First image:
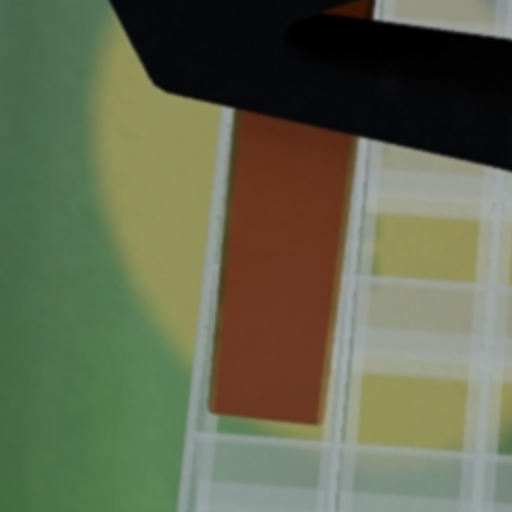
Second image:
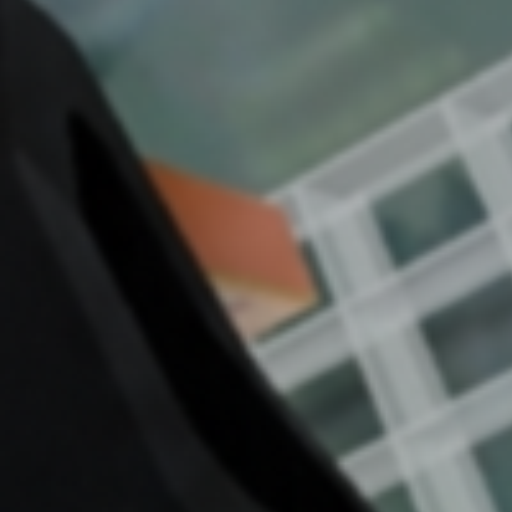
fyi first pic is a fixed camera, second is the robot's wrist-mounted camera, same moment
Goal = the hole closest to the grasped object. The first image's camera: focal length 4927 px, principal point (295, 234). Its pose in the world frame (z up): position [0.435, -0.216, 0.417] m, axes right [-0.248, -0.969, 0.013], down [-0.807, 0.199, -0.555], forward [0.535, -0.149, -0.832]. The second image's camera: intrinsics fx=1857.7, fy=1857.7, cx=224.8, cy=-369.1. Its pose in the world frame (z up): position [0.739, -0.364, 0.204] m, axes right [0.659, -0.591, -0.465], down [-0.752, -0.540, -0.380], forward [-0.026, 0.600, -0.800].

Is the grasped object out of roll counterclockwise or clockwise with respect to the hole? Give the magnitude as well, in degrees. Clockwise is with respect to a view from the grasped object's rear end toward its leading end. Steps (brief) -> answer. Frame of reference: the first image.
Across its leading end, its midline runs from (215, 344) to (331, 357)
Matched to the hole, that would run from (215, 346) to (331, 356)
So it's rolled about 2° clockwise
Answer: clockwise, 2°

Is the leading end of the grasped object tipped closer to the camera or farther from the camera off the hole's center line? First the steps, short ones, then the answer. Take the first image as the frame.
If it were straight, the grasped object would be seen about 32° from end-on
It's seen about 37° from end-on
Its rear end leans 37 - 32 = 5° farther from the camera, so its leading end points closer to the camera
Answer: closer

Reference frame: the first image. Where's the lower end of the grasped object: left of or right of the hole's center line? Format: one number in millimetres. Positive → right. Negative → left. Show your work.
Leading end at (273, 351), hole at (272, 354)
Gap along the axis ≈ 1.5 mm
Pushed straight in, it lands at (273, 359)
Its miss has a component of 0.7 px right
Scale that way ≈ 10.35 px/mm
Offset = 0.7 / 10.35 = 0.1 mm
Answer: 0.1
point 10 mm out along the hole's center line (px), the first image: (273, 298)
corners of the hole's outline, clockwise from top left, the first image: (212, 272), (344, 280), (333, 438), (198, 430)
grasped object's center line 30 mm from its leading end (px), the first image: (293, 156)
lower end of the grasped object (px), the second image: (233, 288)
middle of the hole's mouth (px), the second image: (243, 286)
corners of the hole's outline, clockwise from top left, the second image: (156, 270), (289, 191), (335, 303), (196, 382)
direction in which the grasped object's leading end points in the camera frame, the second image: [0.38, 0.39, 0.84]
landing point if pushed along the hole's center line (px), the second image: (239, 289)

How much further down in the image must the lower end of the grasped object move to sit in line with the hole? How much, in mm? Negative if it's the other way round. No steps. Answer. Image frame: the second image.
-0.4
